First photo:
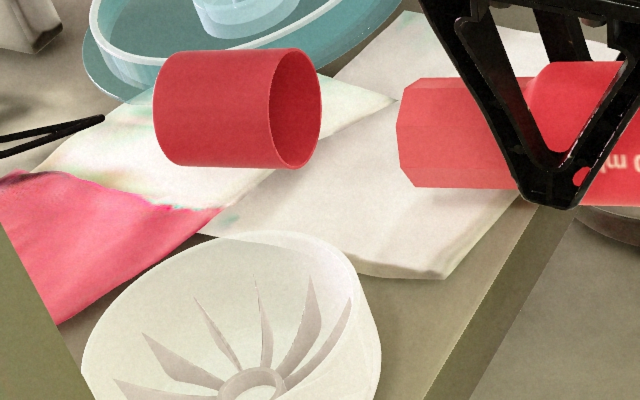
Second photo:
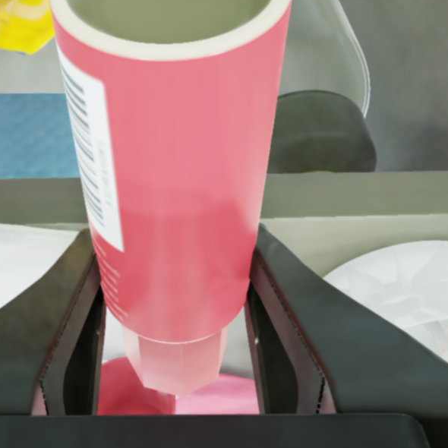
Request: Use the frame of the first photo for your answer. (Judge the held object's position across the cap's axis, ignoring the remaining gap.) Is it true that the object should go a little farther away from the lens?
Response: Yes
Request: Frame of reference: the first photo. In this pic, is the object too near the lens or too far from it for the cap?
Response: Too near
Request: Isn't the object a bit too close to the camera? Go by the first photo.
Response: Yes
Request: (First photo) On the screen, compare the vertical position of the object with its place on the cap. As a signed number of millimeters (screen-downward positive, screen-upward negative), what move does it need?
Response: -6 mm
